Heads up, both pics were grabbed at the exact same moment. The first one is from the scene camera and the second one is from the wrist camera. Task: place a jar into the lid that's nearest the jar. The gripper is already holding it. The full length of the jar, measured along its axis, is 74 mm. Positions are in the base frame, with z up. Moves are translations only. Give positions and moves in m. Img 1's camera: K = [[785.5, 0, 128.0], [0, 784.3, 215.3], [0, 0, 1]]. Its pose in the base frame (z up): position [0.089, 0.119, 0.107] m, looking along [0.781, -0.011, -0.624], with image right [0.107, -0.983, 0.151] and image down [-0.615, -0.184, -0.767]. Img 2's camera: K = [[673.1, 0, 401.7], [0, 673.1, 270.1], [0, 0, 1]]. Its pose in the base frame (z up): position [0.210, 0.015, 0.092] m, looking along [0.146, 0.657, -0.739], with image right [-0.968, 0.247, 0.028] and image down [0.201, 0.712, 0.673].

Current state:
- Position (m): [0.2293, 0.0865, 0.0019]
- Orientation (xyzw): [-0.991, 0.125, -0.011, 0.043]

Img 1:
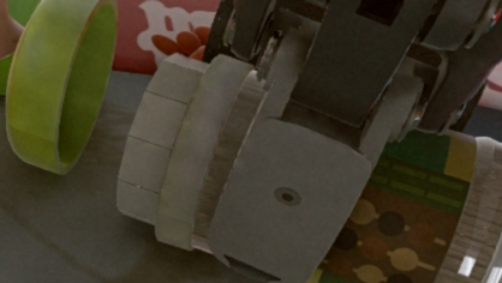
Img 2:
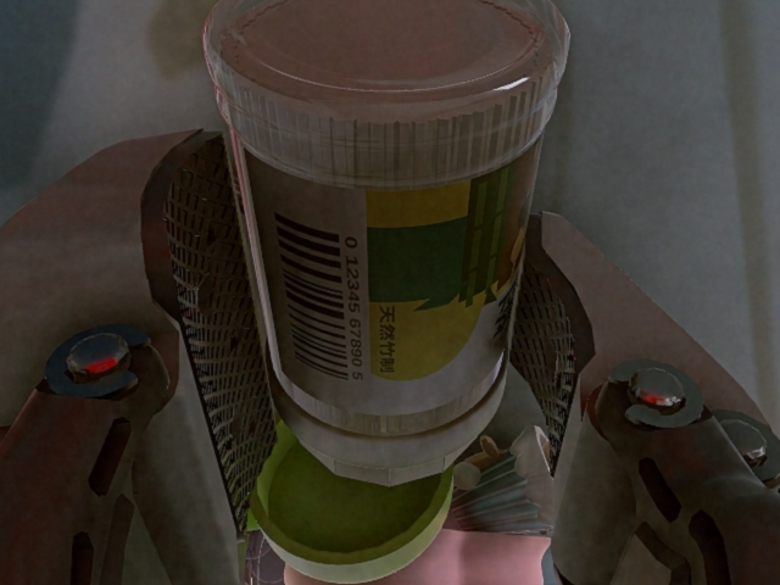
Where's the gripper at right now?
[0.2293, 0.0865, 0.0019]
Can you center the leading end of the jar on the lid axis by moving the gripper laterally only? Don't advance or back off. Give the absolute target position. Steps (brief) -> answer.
Now at [0.2293, 0.0865, 0.0019]
Move by [0.0092, -0.0017, 0.0022]
x: 0.2293 + 0.0092 = 0.2385
y: 0.0865 - 0.0017 = 0.0848
z: 0.0019 + 0.0022 = 0.0041
So: [0.2385, 0.0848, 0.0041]
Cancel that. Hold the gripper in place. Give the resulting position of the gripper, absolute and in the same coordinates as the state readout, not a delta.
[0.2293, 0.0865, 0.0019]
